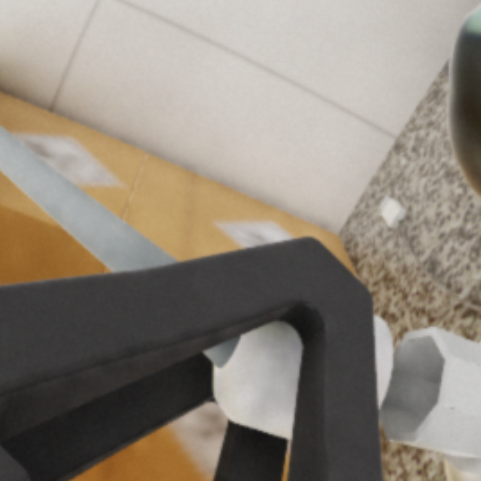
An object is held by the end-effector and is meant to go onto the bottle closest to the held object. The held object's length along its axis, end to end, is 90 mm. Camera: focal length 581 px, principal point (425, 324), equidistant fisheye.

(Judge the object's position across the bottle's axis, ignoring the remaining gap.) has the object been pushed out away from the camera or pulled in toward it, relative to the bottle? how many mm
pushed out away from the camera, 11.8 mm
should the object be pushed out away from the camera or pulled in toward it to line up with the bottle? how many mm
pulled in toward the camera, 11.8 mm
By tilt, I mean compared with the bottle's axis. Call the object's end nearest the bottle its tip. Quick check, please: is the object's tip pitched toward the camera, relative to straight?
No
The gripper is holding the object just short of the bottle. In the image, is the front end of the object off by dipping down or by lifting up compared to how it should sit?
down
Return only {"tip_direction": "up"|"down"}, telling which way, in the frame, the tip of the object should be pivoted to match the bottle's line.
{"tip_direction": "up"}
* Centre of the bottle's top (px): (410, 384)
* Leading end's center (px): (347, 381)
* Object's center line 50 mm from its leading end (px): (69, 269)
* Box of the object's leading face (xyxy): [309, 314, 393, 451]
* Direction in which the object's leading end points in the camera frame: [0.74, 0.35, 0.57]
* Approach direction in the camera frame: [0.78, 0.31, 0.54]
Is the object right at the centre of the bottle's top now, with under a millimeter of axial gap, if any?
No
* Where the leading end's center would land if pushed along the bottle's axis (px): (371, 388)
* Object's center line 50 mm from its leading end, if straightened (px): (63, 286)
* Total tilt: 4°
